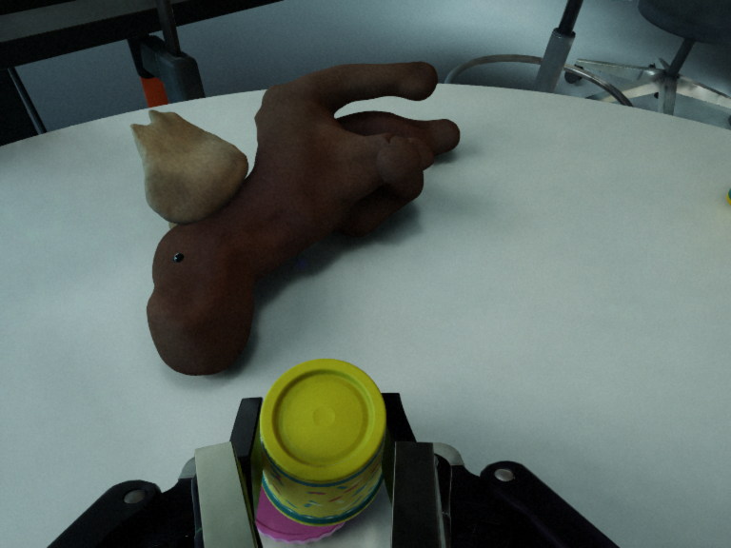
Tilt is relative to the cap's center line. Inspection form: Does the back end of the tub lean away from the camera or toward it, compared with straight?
The back end leans 6.6° toward the camera.

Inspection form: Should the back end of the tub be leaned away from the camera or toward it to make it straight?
The back end should be leaned 6.6° away from the camera.

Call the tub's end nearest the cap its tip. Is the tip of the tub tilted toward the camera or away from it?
away

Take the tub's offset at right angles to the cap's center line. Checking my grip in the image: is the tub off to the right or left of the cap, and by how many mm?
Right, 9 mm

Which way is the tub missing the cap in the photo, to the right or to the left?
It's missing it to the right.

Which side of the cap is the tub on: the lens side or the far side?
the lens side
